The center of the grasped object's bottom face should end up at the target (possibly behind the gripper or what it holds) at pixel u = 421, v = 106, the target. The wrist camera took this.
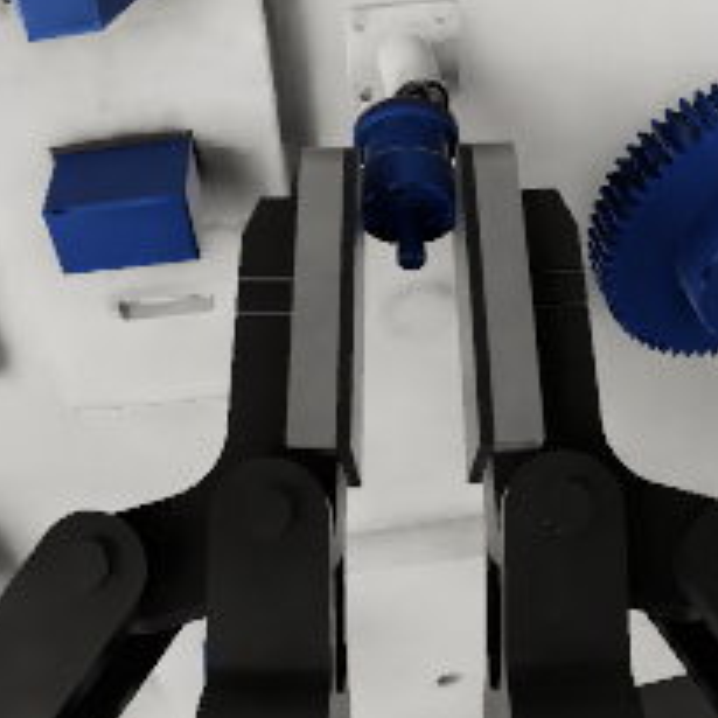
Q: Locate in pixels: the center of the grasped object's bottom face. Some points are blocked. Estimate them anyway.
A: (405, 129)
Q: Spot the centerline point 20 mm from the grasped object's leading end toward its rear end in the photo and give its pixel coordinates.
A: (411, 251)
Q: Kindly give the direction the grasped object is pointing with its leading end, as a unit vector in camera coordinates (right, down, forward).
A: [-0.01, -0.78, 0.62]
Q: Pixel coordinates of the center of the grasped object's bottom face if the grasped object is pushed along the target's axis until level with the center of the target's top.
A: (400, 112)
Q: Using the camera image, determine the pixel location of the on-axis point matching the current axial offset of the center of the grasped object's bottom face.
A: (426, 123)
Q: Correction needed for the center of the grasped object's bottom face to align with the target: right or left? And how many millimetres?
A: Right, 3.0 mm
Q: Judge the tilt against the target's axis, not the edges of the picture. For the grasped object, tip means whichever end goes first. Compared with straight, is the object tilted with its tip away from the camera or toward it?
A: It's tilted with its tip toward the camera.
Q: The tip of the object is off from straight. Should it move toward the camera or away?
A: away
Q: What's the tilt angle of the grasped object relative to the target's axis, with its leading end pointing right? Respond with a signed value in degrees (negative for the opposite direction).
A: 10
